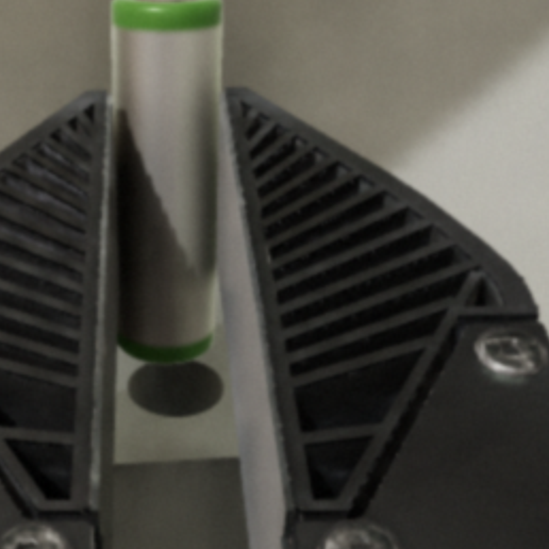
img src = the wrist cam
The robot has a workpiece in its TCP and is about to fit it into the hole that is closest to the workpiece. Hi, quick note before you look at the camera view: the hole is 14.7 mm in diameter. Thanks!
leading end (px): (164, 349)
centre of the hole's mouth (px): (175, 386)
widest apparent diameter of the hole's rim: 97 px
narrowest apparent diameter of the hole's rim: 59 px
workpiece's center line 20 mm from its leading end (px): (165, 219)
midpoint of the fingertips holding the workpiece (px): (166, 181)
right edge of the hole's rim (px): (224, 386)
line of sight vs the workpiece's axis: 61°
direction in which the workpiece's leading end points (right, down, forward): [0.01, 0.93, 0.37]
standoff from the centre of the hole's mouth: 10.1 mm
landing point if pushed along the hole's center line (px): (164, 405)
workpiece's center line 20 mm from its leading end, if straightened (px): (164, 226)
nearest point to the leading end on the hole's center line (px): (175, 331)
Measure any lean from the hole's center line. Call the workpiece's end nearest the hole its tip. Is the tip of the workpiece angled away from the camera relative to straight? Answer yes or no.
no
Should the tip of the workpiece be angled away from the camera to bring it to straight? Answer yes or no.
yes
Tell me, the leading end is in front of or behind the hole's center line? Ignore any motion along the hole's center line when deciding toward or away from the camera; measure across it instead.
in front
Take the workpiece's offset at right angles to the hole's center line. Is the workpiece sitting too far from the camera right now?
No
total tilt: 6°
